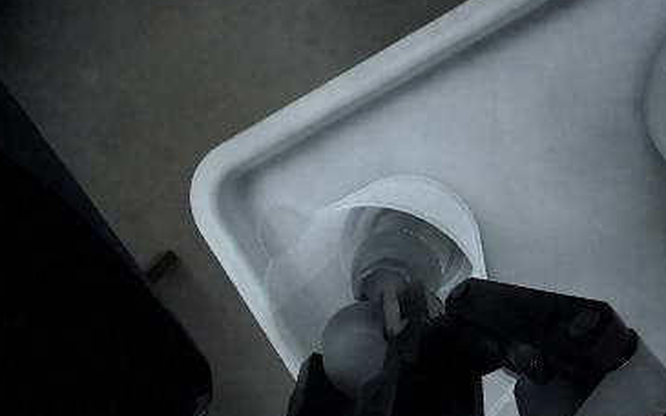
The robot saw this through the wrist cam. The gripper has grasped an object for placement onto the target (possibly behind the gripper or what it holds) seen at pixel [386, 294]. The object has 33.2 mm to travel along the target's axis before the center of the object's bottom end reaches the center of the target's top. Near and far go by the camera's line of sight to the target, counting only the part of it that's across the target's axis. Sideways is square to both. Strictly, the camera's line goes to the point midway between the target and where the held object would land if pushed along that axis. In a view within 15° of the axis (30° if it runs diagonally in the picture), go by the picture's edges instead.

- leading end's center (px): (368, 344)
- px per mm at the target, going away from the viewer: 2.4
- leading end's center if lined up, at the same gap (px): (367, 332)
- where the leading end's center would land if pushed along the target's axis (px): (387, 305)

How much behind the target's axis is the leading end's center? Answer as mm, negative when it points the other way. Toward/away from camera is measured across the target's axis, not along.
4

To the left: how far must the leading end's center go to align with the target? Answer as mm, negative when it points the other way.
2

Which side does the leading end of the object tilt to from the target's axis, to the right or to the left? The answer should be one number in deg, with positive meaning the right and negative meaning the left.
-11

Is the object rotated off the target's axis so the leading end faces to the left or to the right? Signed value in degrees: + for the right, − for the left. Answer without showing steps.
-11
